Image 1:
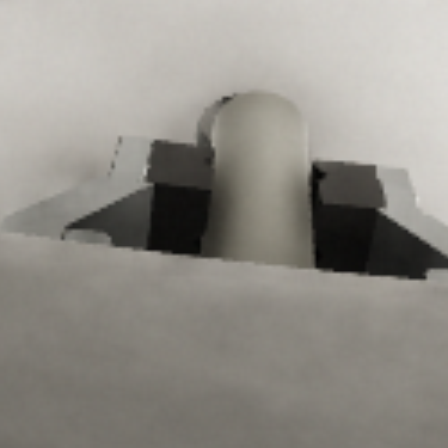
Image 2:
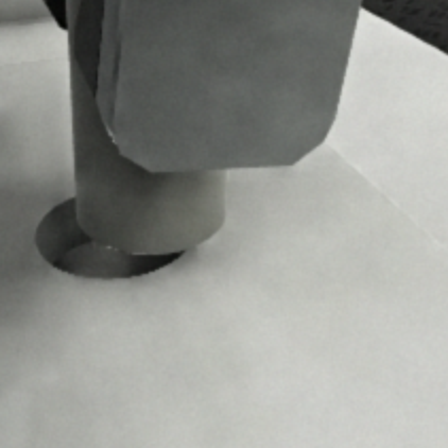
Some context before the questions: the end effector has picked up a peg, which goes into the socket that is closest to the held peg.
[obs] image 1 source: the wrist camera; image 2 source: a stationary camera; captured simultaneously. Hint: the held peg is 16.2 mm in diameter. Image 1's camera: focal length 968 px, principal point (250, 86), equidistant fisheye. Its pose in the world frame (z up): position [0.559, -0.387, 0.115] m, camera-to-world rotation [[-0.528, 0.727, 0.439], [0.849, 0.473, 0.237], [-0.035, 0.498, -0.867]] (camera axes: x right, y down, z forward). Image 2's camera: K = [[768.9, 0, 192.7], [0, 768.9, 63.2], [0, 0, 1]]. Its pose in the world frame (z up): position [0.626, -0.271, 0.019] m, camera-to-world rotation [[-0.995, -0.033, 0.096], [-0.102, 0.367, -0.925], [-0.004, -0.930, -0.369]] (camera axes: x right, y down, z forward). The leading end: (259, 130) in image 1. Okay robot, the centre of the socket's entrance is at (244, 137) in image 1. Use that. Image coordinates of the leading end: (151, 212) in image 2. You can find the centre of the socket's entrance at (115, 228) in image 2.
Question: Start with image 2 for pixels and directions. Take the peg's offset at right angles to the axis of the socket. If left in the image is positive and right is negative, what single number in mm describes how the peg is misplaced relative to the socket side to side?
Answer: -4.0 mm
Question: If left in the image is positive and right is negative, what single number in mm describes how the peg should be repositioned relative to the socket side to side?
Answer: +4.0 mm
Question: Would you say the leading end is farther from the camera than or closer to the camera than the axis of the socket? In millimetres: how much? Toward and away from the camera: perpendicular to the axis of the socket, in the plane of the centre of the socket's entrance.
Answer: Closer, 1.4 mm
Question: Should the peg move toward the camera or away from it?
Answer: away
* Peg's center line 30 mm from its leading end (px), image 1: (257, 236)
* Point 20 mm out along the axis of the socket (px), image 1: (239, 205)
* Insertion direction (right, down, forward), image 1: [0.04, -0.50, 0.87]
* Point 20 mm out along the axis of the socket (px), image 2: (107, 60)
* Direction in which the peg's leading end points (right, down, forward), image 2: [-0.02, 0.93, 0.38]
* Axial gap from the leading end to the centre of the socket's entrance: 2.7 mm
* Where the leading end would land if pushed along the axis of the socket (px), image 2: (152, 233)
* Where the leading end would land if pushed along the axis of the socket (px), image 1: (260, 122)
